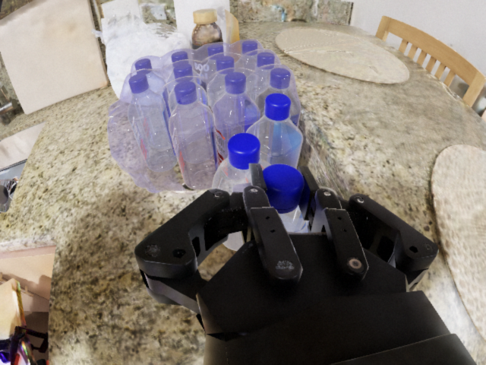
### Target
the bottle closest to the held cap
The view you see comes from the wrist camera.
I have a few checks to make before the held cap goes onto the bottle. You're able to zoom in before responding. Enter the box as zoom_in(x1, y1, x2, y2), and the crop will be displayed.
zoom_in(230, 150, 330, 250)
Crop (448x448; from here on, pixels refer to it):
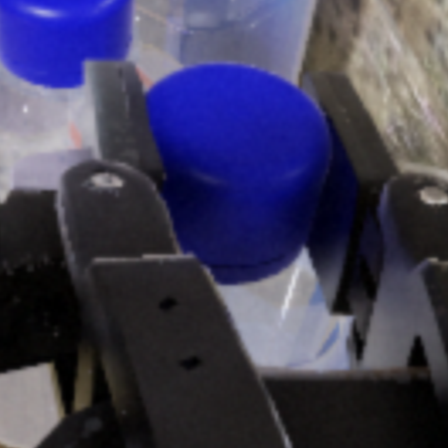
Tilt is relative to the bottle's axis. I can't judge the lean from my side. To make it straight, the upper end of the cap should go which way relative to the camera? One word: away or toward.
toward
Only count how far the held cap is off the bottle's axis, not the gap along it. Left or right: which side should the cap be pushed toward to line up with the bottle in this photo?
right
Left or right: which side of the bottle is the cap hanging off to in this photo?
left
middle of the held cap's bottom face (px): (216, 215)
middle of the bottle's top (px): (288, 254)
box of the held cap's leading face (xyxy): [122, 151, 308, 286]
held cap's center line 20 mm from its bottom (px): (236, 116)
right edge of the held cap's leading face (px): (307, 237)
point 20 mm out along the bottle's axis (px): (311, 178)
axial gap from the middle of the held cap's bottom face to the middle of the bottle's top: 6 mm
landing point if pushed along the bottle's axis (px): (212, 237)
